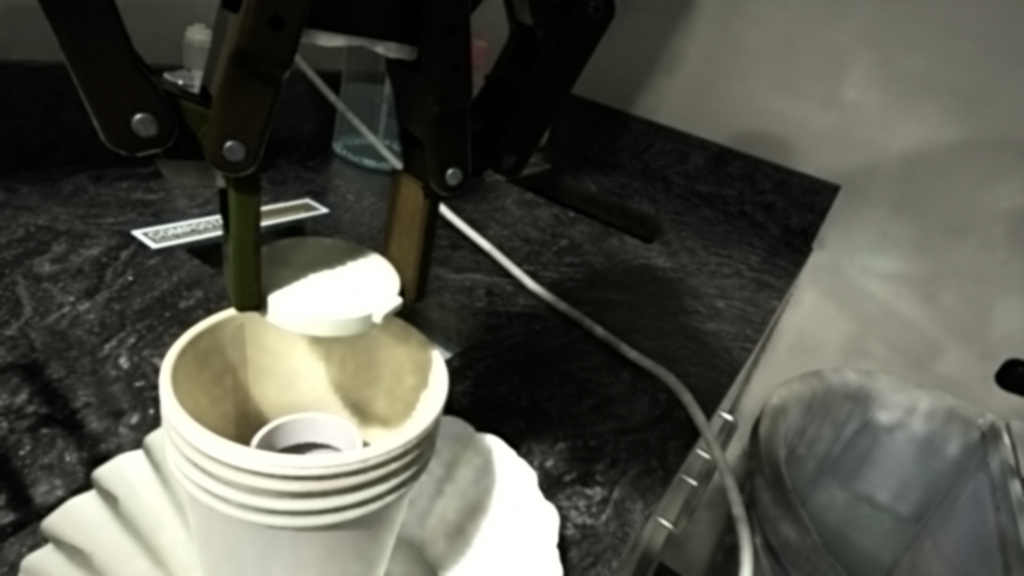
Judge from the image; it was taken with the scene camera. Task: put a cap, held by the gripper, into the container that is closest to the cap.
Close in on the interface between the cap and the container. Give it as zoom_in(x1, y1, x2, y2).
zoom_in(20, 46, 550, 576)
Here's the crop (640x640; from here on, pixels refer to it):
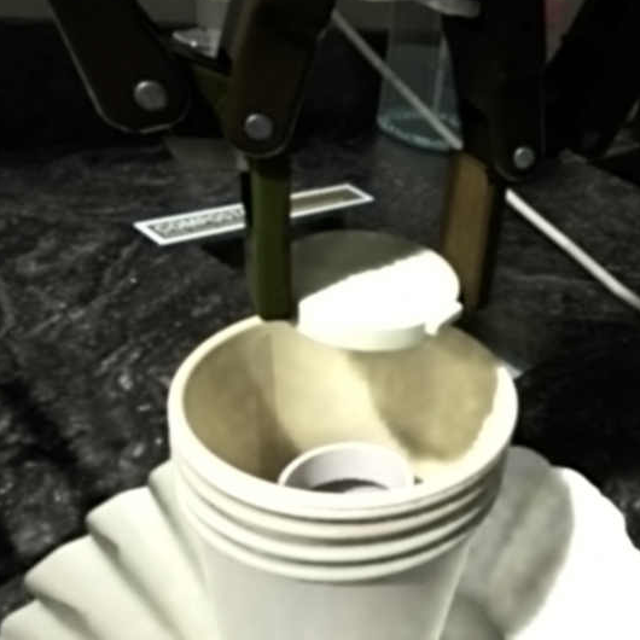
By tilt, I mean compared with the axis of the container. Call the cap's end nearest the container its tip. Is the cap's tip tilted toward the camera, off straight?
No.
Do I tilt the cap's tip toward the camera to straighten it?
Yes.
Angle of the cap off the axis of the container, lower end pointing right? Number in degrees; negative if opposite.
-1
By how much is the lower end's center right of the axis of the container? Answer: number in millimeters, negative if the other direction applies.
0.4
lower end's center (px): (367, 298)
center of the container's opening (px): (356, 385)
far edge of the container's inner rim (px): (364, 308)
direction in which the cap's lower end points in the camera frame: [-0.27, 0.83, 0.48]
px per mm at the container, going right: 4.0
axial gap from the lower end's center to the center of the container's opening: 26.3 mm
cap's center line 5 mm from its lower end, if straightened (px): (368, 281)
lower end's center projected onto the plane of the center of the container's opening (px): (358, 384)
